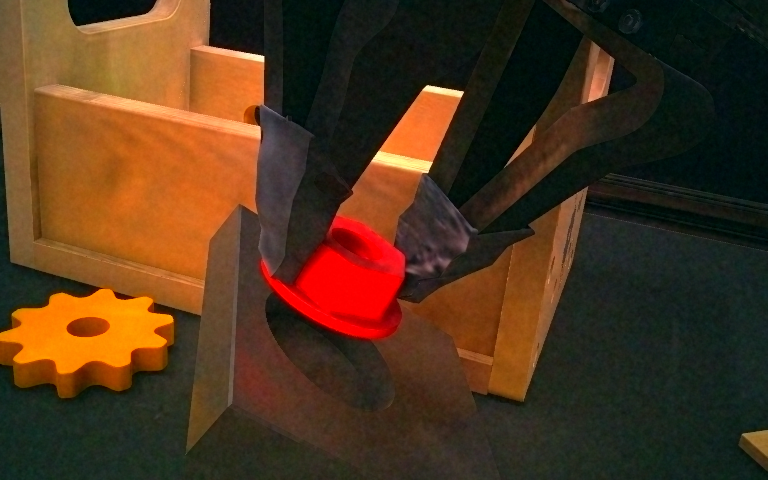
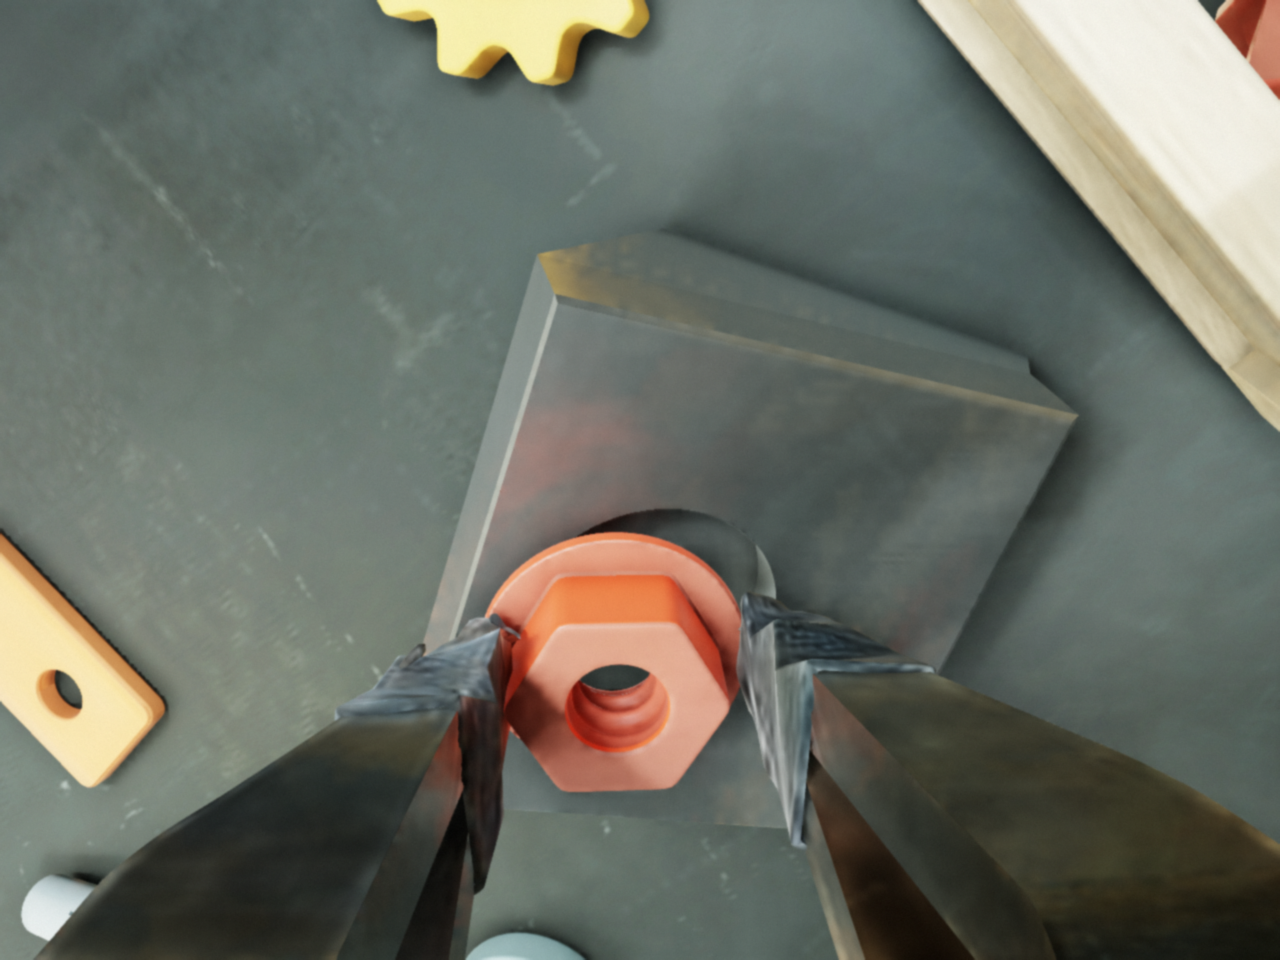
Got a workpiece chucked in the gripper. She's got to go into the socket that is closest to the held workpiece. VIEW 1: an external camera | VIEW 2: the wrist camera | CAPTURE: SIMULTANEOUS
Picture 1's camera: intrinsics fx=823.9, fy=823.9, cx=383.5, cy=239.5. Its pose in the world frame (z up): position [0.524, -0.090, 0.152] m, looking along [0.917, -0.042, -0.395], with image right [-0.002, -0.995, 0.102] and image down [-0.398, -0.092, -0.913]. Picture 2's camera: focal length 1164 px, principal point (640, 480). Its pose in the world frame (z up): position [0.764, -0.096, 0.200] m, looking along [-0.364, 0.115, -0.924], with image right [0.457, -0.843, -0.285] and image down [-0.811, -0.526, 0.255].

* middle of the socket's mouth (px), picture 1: (332, 347)
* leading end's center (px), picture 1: (330, 292)
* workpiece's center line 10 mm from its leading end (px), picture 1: (350, 256)
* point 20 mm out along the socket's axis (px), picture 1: (386, 287)
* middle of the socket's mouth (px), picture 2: (648, 623)
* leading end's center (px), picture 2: (612, 648)
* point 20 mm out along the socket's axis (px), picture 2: (684, 718)
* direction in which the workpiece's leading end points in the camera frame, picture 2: [-0.06, -0.41, 0.91]
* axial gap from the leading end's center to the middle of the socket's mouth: 10.4 mm
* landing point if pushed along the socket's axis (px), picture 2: (597, 601)
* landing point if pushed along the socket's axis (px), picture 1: (302, 324)

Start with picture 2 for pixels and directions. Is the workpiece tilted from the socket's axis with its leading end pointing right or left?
right

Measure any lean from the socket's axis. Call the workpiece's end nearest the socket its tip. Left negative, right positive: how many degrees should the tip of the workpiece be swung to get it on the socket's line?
-7°

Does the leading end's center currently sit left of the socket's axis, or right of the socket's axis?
left

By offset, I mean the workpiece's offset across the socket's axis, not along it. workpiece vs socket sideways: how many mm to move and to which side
5.7 mm, right

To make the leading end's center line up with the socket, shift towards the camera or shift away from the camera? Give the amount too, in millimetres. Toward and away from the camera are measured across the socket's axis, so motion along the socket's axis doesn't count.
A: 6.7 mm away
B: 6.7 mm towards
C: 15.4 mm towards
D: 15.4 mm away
A

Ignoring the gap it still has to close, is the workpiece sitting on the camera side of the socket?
Yes

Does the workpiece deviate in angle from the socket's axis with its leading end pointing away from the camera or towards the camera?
away

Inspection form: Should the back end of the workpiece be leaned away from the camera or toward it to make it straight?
The back end should be leaned 9° away from the camera.
